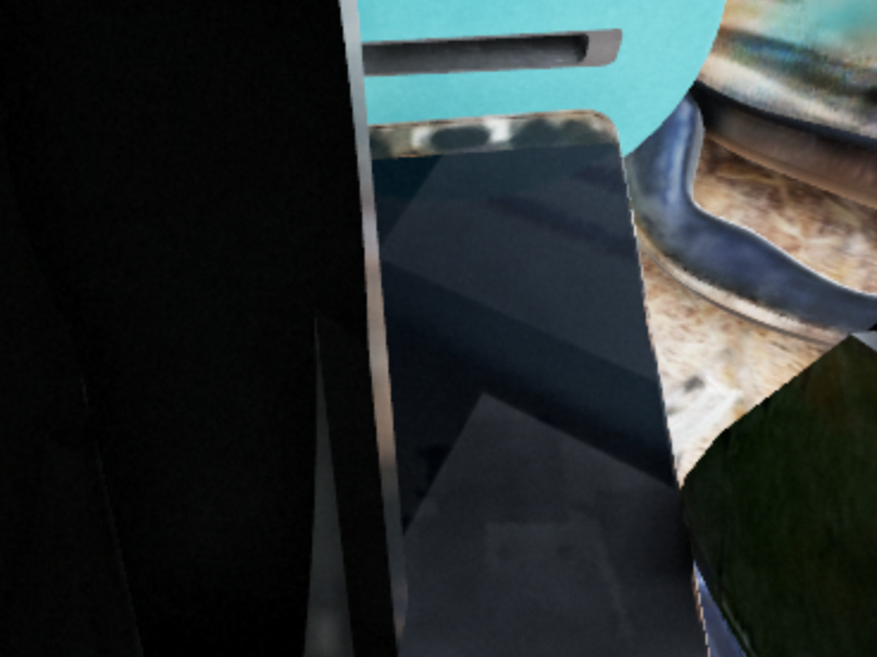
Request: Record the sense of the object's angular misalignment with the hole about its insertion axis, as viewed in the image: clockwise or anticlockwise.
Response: anticlockwise

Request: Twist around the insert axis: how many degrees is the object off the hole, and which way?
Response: 2°, counterclockwise

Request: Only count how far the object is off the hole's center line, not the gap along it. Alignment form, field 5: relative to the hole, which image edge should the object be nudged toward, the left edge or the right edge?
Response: Left edge

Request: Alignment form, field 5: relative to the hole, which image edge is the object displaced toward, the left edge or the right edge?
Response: Right edge

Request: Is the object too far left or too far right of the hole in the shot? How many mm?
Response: Right, 4.4 mm

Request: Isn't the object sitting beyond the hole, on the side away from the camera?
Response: Yes

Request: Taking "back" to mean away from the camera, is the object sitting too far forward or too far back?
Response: too far back
